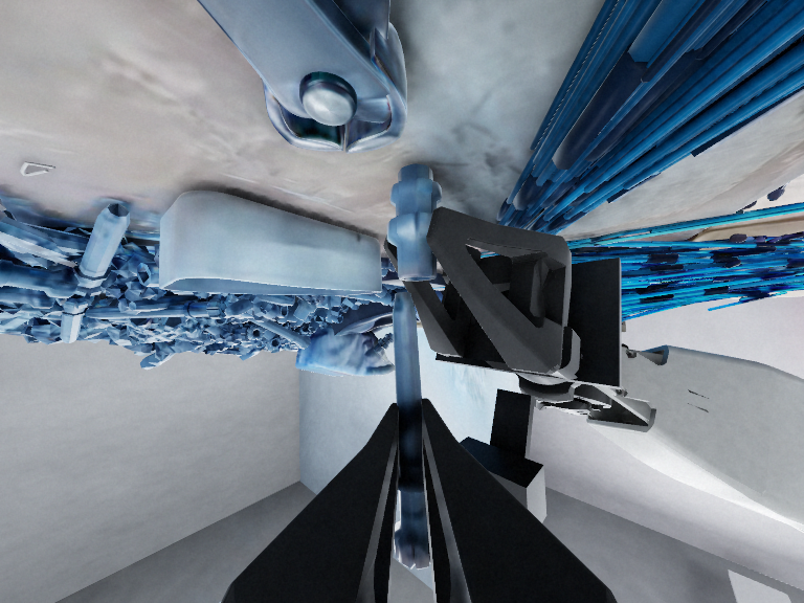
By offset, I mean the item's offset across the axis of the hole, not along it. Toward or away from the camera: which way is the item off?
Away from the camera
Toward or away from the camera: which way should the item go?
Toward the camera
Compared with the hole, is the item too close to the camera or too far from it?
Too far
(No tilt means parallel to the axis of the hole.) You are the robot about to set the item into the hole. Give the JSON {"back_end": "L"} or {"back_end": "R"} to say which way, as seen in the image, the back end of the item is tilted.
{"back_end": "R"}
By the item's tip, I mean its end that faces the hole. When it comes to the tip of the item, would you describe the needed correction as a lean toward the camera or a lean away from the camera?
Toward
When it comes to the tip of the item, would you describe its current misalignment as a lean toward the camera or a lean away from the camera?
Away
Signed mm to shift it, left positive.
-6.3 mm
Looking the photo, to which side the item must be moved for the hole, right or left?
Right
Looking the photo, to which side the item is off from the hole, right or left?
Left
